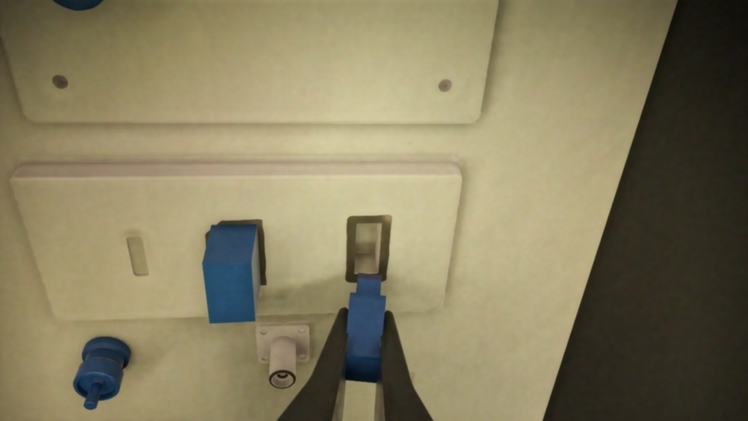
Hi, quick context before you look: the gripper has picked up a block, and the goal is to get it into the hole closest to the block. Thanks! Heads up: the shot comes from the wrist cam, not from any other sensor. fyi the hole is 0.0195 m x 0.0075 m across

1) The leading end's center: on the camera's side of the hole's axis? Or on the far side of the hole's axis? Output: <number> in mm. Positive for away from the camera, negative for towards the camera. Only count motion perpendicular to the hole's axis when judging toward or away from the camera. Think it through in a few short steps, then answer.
Leading end at [367, 298], hole at [367, 250]
Gap along the axis ≈ 9.5 mm
Pushed straight in, it lands at [364, 276]
Its miss has a component of 25.2 px away from the camera
Scale that way ≈ 2.63 px/mm
Offset = 25.2 / 2.63 = 9.6 mm
So: 9.6
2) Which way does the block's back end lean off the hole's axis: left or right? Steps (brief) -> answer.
Leading end at [367, 298]
20 mm back along its center line: [362, 351]
If it were straight, that would be at [374, 350]
The difference has a component of 11.9 px left
At about 3.86 px/mm, that's 11.9 / 3.86 = 3.1 mm
Its back end leans asin(3.1 / 20) = 9° that way, so its leading end points right
So: left
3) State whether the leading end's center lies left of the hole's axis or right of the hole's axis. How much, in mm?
left, 1.9 mm
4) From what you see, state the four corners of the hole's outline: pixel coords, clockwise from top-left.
[356, 223], [382, 222], [378, 275], [353, 276]
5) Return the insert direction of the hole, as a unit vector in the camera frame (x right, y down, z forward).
[-0.10, -0.57, 0.82]
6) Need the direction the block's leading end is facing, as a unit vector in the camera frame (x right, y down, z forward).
[0.06, -0.58, 0.81]
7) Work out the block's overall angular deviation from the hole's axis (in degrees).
9 degrees
